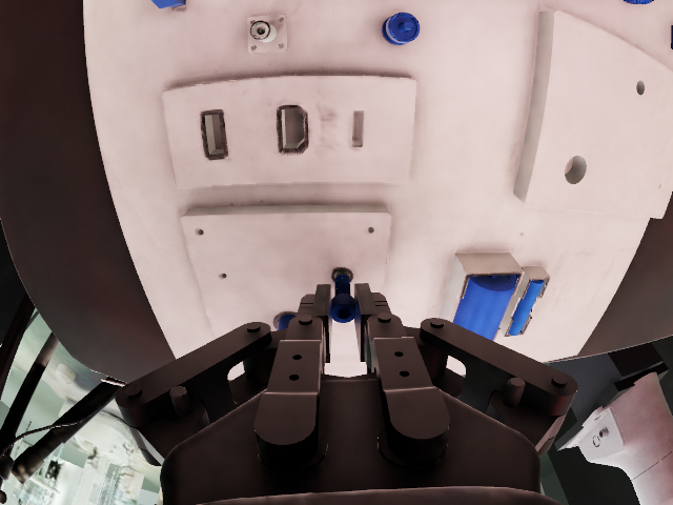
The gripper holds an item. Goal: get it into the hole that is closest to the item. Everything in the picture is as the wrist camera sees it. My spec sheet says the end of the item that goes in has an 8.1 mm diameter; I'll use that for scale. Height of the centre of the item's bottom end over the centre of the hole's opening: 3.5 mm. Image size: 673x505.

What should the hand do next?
Swing the item's tail end 2° to the far side, pivoting on its leading end. Then push it straight in.
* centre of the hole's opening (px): x=341, y=276
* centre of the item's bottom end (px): x=342, y=279
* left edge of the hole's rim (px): x=333, y=276
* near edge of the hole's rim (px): x=341, y=269
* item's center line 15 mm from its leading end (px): x=342, y=296
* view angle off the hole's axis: 37°
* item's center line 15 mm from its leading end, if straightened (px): x=343, y=297
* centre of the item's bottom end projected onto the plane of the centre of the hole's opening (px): x=342, y=275
